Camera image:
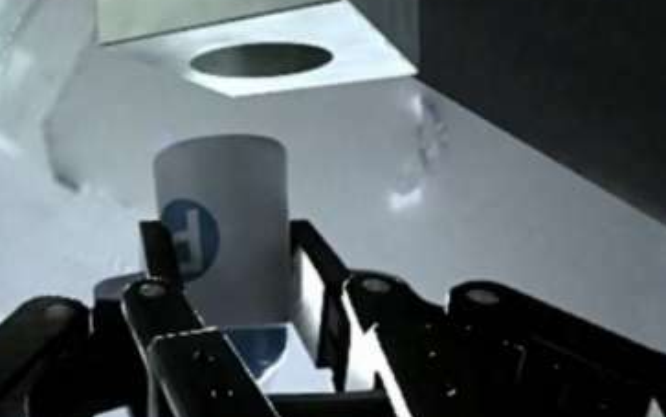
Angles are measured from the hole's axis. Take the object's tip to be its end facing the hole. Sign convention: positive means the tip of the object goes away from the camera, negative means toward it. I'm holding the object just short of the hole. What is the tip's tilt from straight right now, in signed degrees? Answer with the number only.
8

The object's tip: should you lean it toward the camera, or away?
toward

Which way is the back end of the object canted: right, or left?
It's canted right.

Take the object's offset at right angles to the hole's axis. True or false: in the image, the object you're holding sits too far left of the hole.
True
